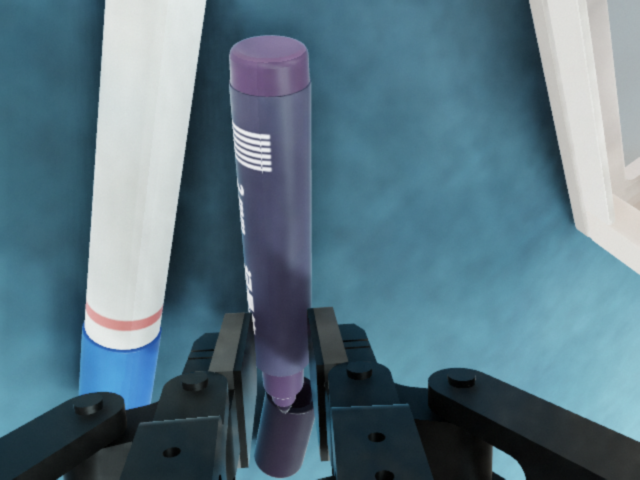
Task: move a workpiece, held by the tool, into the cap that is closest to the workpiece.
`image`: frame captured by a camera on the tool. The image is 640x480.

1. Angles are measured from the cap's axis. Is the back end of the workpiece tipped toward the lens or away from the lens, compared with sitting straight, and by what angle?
Toward the lens, 7°
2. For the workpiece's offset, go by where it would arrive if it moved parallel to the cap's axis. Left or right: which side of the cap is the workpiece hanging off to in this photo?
left
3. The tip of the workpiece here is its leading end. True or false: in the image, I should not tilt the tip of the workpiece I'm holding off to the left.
False
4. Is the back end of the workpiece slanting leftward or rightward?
It slants leftward.
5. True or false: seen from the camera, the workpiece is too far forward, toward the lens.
True
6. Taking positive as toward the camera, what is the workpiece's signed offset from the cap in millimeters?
+10 mm
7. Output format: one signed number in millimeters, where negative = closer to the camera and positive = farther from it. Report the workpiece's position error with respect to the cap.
-10
